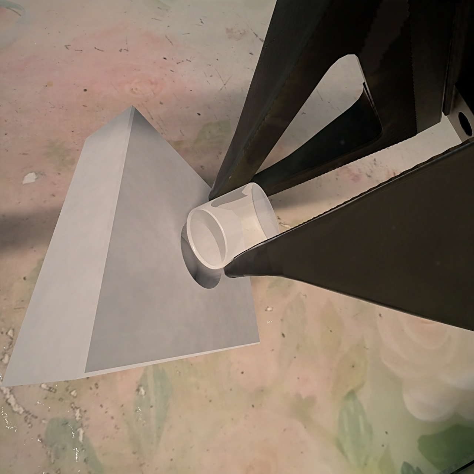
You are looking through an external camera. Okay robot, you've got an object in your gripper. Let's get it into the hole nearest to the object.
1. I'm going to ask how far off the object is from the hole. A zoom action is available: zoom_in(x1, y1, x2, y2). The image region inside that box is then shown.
zoom_in(170, 170, 320, 320)
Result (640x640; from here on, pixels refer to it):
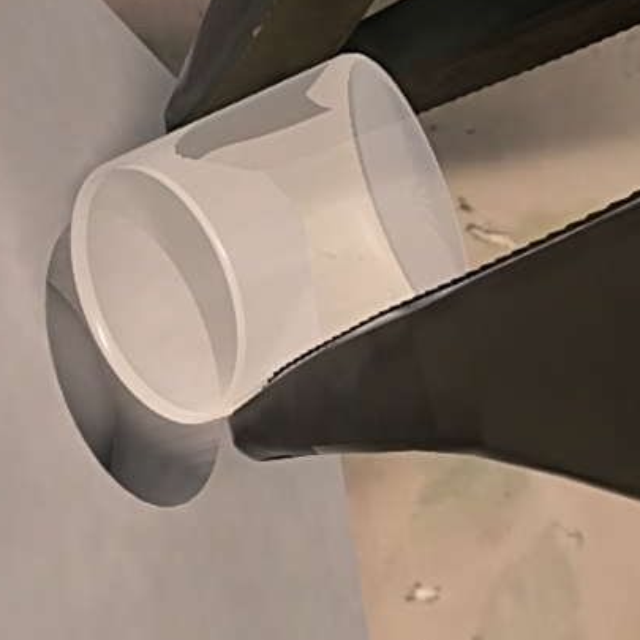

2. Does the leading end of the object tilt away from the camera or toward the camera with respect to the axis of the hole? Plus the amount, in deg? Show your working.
If it were straight, the object would be seen about 63° from end-on
It's seen about 58° from end-on
Its back end leans 63 - 58 = 5° toward the camera, so its leading end points away from the camera
Answer: 5° away

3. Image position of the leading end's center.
(165, 289)

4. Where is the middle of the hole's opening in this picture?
(145, 354)

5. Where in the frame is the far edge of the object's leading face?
(227, 272)

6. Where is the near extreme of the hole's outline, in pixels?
(60, 388)

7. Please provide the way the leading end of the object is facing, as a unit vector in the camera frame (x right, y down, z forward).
[-0.86, 0.30, 0.42]

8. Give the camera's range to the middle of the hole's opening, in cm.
8.2 cm

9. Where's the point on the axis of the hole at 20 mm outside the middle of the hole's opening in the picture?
(340, 290)

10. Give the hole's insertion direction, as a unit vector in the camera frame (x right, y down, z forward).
[-0.89, 0.30, 0.33]

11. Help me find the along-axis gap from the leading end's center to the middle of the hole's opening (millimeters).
3.7

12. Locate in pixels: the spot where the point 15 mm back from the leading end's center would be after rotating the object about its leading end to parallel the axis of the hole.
(311, 238)

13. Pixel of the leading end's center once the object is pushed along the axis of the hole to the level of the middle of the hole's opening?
(132, 301)
